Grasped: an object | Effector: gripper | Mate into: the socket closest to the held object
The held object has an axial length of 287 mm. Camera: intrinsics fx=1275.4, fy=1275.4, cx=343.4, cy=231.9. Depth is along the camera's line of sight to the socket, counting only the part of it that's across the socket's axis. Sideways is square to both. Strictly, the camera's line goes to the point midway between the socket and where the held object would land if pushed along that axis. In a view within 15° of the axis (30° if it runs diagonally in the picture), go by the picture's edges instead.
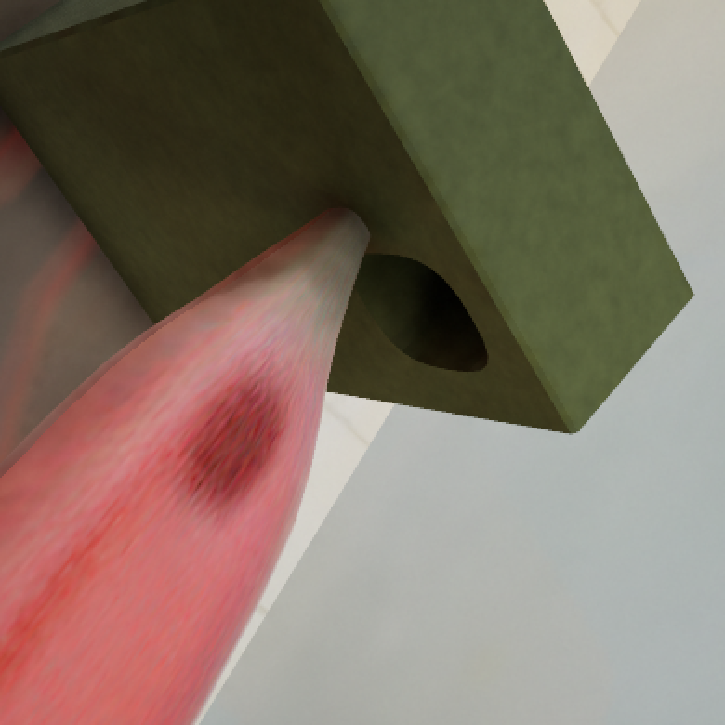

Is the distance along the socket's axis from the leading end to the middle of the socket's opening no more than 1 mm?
Yes

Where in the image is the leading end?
(347, 224)

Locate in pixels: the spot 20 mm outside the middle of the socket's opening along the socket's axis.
(261, 468)

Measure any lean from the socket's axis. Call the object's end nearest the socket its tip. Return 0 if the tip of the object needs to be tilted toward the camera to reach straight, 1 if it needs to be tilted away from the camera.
0

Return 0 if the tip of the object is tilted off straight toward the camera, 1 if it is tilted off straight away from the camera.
1

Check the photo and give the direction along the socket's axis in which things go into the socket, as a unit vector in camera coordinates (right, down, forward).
[0.65, -0.60, 0.46]

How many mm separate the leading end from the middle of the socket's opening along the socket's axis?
0.5 mm

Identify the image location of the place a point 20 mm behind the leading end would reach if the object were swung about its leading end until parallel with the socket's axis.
(181, 376)

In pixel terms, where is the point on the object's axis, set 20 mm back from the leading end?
(214, 393)

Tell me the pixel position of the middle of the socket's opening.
(416, 313)

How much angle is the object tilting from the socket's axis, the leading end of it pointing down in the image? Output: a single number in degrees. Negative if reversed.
-8

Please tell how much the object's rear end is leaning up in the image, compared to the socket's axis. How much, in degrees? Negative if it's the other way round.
-8

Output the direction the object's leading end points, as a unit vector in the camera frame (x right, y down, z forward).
[0.51, -0.66, 0.55]

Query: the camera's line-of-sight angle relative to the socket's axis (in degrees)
63

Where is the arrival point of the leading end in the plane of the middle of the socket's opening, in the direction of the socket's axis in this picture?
(350, 221)

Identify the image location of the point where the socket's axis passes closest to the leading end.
(413, 316)
